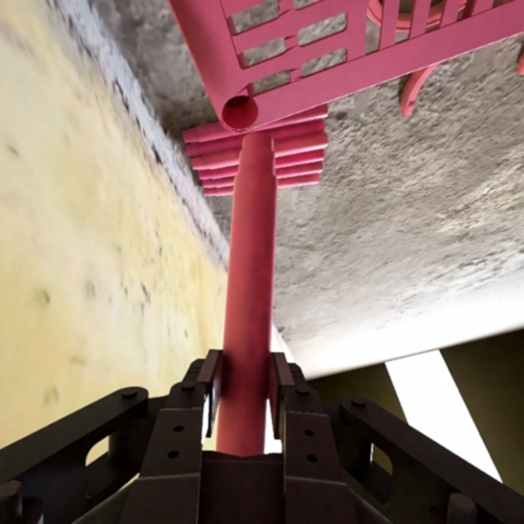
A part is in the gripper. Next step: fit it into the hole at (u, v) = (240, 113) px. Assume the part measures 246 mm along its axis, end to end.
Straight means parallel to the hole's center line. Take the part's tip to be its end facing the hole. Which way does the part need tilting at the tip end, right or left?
Left
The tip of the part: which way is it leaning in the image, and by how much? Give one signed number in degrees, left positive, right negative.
-17°
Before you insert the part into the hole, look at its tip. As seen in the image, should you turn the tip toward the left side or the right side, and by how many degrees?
The left side, 17 degrees
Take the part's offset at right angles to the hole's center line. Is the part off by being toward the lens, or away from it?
Away from the lens, 10.5 mm.
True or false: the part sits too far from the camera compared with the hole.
True
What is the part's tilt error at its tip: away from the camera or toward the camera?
The tip is off by 16° toward the camera.
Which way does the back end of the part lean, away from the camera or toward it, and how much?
Away from the camera, 16 degrees.
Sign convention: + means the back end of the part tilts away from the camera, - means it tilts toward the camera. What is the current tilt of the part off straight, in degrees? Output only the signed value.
+16
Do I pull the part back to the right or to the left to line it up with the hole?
left
